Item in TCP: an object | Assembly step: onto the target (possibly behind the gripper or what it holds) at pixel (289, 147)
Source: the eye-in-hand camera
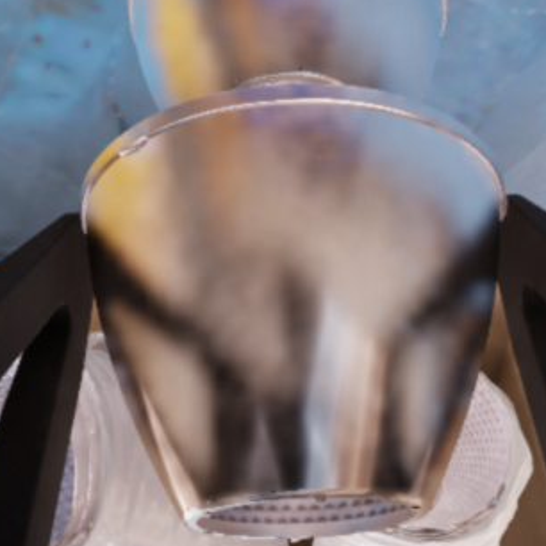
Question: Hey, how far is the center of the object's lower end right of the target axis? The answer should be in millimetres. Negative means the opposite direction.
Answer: 0.4
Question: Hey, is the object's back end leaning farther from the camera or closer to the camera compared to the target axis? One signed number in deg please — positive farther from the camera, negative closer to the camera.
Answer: 12.3
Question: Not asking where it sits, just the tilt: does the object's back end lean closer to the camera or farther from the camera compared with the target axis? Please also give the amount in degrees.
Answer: Farther, 12.3°
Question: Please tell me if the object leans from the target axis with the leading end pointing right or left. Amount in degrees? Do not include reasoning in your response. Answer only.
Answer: Left, 1.3°
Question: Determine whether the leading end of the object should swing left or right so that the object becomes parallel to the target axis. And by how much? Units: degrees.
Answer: Right, 1.3°
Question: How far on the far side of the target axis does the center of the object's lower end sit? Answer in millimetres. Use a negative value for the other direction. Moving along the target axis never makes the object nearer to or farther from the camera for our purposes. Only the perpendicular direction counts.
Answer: 9.8
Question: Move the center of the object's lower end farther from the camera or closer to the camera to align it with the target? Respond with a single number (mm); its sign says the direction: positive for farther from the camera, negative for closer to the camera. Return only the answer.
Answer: -9.8
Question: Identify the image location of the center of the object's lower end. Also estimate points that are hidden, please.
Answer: [293, 219]
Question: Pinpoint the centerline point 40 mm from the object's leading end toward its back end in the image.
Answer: [304, 478]
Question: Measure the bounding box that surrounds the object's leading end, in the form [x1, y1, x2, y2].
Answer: [80, 81, 503, 305]
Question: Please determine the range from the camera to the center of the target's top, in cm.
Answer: 11.7 cm
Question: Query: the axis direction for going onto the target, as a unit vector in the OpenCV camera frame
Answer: [-0.01, -0.61, 0.79]
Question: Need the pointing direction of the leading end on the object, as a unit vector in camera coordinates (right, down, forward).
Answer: [-0.04, -0.76, 0.64]
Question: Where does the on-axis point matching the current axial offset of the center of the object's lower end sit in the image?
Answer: [290, 178]
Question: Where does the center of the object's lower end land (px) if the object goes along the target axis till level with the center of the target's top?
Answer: [292, 187]
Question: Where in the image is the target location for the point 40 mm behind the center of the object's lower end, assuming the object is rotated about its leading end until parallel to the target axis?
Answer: [297, 455]
